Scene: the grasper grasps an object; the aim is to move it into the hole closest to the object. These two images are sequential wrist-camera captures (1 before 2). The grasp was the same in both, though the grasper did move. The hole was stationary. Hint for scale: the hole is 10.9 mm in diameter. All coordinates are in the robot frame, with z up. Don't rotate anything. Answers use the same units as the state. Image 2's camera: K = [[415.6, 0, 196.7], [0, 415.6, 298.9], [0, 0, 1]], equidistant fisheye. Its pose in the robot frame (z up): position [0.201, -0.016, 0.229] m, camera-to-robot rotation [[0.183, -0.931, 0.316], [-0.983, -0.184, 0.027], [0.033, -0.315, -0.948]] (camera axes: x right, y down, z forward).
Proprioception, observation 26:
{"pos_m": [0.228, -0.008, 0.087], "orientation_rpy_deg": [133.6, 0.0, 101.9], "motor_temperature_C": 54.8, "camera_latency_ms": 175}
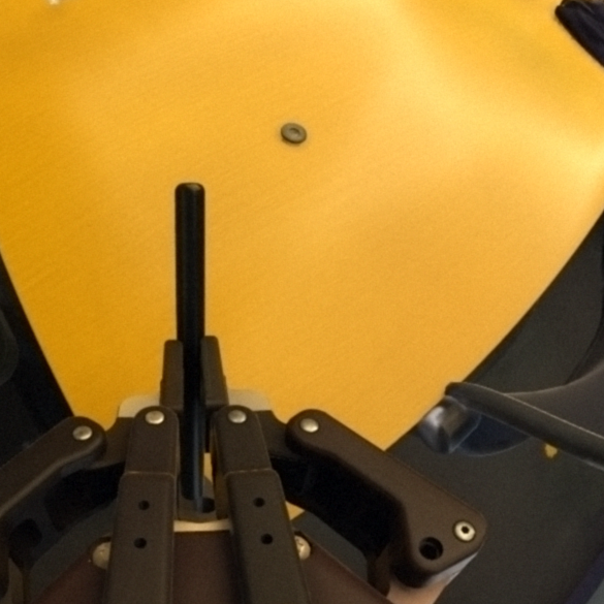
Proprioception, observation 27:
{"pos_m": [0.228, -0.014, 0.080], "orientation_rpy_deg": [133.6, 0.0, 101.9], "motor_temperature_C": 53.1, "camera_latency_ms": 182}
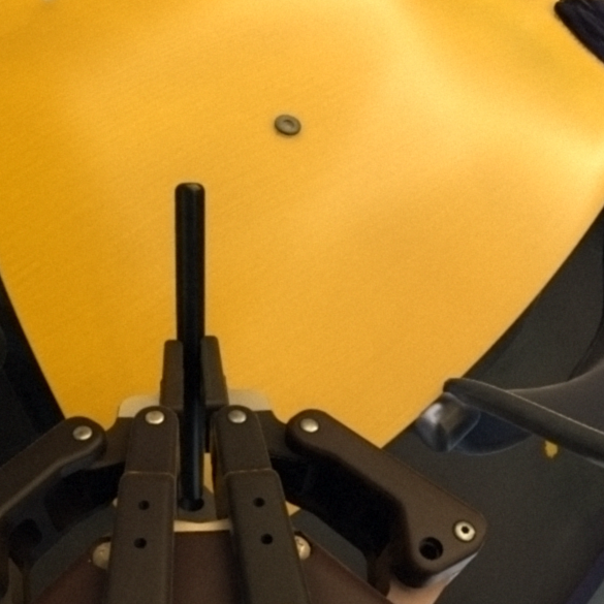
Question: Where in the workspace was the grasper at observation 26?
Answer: [0.228, -0.008, 0.087]
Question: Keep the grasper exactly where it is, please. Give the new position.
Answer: [0.228, -0.014, 0.080]
